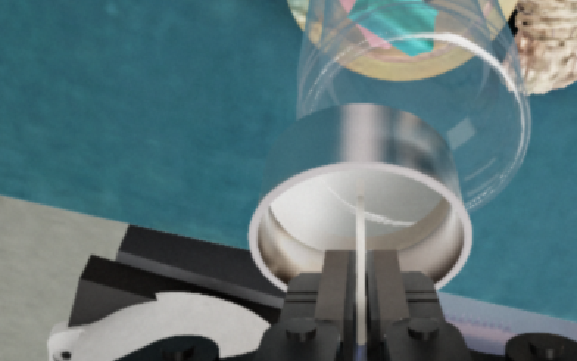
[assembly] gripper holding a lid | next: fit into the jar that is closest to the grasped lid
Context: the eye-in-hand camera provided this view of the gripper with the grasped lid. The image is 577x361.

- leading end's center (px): (360, 178)
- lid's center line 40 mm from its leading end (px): (361, 312)
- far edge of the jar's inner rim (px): (416, 219)
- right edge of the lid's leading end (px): (456, 173)
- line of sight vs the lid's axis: 44.2°
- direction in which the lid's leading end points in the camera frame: [-0.01, -0.70, 0.72]
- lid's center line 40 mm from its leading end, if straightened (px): (359, 290)
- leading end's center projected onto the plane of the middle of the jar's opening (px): (360, 147)
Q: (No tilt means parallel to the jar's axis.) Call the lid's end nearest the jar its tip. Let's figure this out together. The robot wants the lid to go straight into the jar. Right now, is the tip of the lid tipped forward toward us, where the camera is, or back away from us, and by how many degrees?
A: Forward toward us, 9.7 degrees.
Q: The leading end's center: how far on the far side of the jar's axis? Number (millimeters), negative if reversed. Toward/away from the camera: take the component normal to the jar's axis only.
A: 1.9
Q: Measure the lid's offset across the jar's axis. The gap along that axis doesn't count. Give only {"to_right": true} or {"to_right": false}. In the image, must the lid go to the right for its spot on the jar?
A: {"to_right": true}
